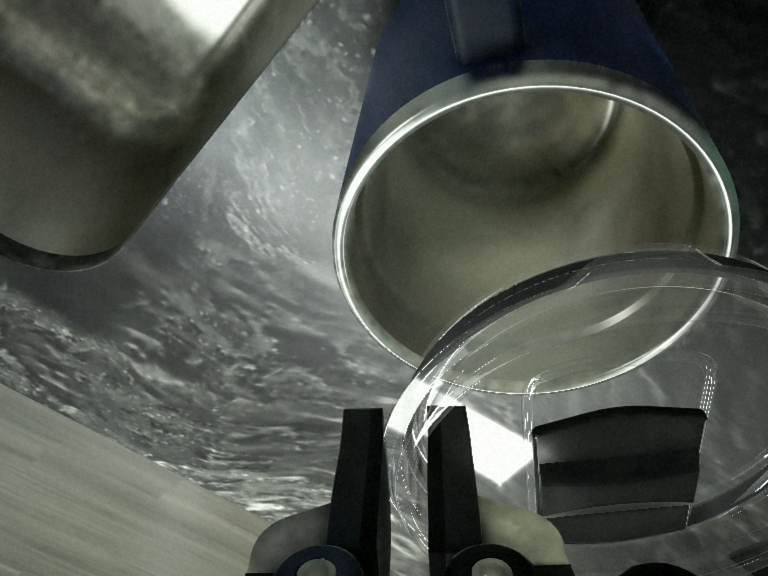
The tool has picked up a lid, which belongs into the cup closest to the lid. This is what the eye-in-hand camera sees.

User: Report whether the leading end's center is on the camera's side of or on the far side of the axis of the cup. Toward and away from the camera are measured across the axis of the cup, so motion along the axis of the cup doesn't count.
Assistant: Far side

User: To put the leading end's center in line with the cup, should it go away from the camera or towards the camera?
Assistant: Towards

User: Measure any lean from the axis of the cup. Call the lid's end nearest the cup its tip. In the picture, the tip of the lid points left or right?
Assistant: left

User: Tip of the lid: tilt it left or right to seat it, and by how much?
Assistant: Right by 5°
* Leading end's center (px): (607, 406)
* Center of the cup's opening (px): (527, 266)
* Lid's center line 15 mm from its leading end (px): (628, 470)
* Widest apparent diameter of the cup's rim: 382 px
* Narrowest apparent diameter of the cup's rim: 296 px
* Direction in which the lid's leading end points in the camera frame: [0.00, -0.63, 0.77]
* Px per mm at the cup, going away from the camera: 3.5
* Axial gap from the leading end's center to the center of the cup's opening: 32.1 mm
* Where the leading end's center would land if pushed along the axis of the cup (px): (586, 300)
